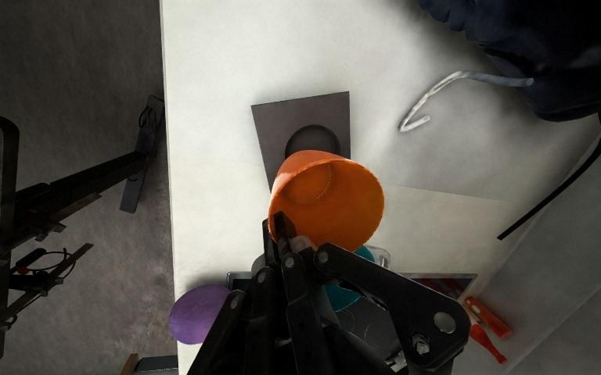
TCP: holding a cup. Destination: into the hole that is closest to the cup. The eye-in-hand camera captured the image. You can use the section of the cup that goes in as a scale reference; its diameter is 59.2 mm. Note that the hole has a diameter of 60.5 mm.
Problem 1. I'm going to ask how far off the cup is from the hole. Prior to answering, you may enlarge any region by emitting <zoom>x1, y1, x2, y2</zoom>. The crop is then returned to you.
<zoom>210, 70, 370, 230</zoom>
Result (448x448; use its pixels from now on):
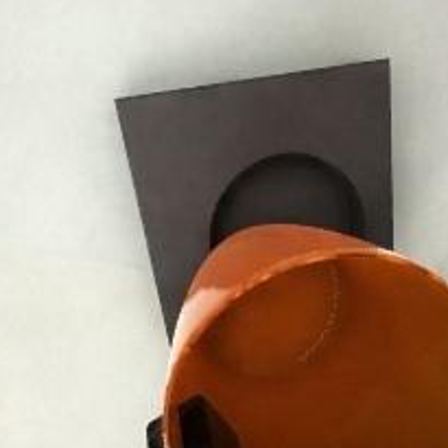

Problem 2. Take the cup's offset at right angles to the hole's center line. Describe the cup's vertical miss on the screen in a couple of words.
Too far down

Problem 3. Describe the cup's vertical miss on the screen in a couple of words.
Too far down

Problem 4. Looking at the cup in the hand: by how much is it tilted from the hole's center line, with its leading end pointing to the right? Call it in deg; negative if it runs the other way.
0

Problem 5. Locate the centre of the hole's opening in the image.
[289, 237]

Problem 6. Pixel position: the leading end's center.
[265, 294]

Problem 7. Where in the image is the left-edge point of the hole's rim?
[209, 240]

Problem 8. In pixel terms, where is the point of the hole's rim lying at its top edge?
[291, 152]

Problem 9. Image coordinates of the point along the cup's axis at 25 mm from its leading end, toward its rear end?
[280, 321]

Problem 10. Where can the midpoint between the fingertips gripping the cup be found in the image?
[192, 427]

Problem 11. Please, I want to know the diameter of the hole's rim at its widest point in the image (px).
163

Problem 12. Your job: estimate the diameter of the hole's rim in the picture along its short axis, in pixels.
151

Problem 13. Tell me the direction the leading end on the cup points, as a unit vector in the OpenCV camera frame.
[-0.18, -0.41, 0.89]

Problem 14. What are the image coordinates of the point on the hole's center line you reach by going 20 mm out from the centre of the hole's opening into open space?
[303, 251]

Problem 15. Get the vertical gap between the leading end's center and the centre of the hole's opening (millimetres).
13.6

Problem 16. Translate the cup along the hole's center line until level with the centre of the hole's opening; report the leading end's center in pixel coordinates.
[258, 282]

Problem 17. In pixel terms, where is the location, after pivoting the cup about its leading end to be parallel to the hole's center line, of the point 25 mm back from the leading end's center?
[280, 321]
